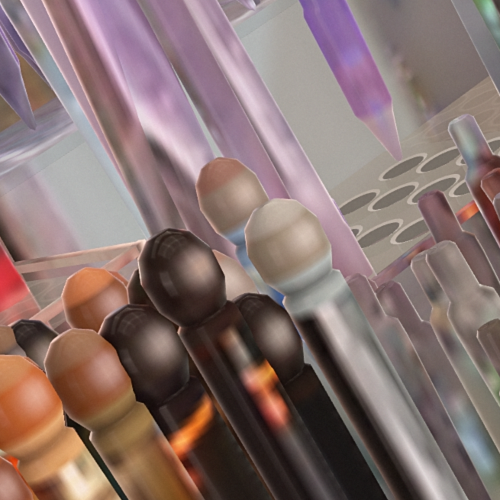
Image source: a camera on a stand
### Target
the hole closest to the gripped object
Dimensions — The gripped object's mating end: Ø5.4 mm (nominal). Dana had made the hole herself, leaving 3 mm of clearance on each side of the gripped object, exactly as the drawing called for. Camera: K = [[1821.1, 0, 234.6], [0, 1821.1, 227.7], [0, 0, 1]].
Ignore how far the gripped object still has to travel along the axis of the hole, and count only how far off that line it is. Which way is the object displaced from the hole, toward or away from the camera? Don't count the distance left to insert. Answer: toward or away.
away
